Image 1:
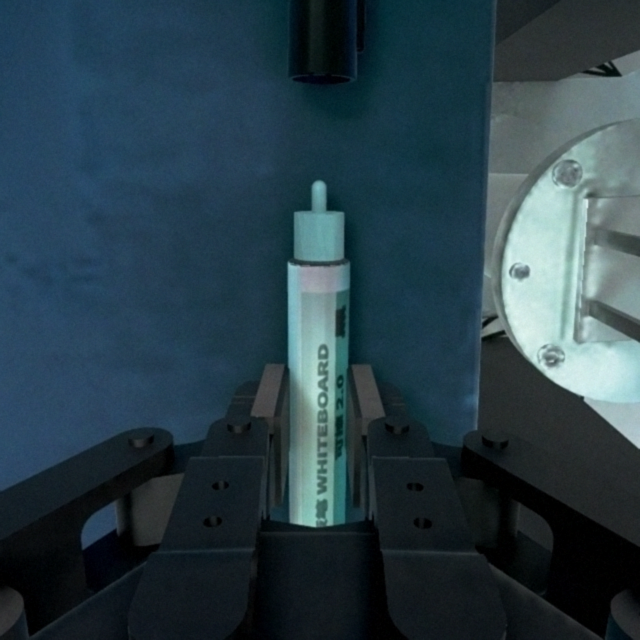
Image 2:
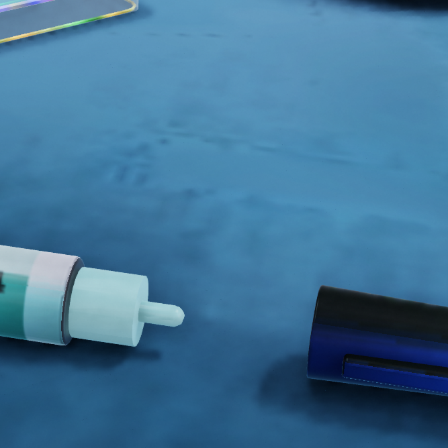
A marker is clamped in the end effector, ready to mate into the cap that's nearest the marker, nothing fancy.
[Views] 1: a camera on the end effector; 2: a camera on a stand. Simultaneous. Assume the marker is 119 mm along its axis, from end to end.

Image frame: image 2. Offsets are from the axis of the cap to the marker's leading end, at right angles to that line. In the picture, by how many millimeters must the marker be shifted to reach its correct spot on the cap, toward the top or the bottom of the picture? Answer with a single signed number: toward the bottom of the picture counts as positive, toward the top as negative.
-1.1 mm
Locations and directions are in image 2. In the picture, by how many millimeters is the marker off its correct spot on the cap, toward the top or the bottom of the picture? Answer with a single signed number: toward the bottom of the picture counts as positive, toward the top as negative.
+1.1 mm
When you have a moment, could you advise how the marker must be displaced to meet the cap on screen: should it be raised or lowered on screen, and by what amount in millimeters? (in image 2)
Raised, 1.1 mm
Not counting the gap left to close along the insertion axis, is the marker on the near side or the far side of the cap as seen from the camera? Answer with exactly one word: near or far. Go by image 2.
far
